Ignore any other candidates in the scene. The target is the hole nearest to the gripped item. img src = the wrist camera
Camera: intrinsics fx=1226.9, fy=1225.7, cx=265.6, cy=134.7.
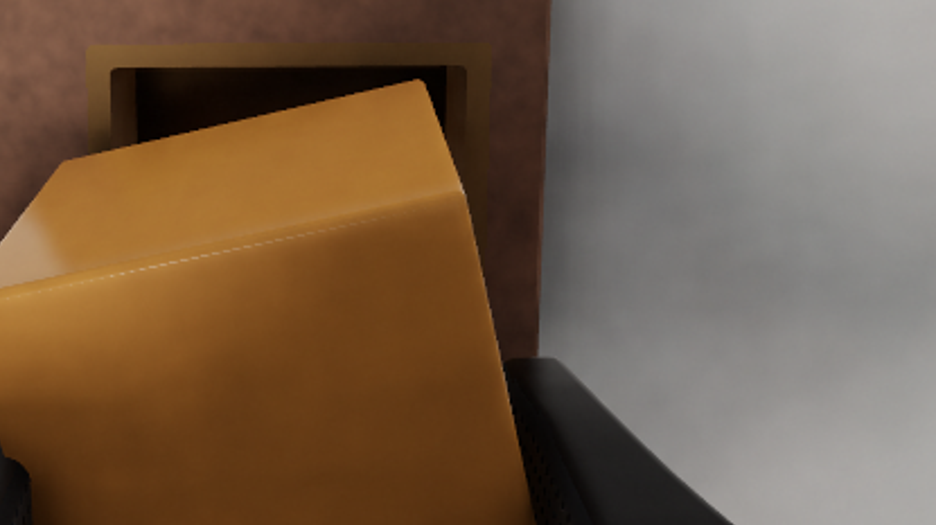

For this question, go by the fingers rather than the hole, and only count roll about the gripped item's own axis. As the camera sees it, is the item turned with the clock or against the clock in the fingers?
against
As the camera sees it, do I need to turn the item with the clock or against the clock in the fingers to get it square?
with
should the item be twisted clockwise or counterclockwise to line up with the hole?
clockwise
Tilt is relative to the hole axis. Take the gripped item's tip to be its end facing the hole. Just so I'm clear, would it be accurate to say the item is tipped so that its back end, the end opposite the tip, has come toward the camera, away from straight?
No
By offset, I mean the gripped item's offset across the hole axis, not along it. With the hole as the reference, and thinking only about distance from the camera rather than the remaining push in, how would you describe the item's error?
Further from the camera than the target
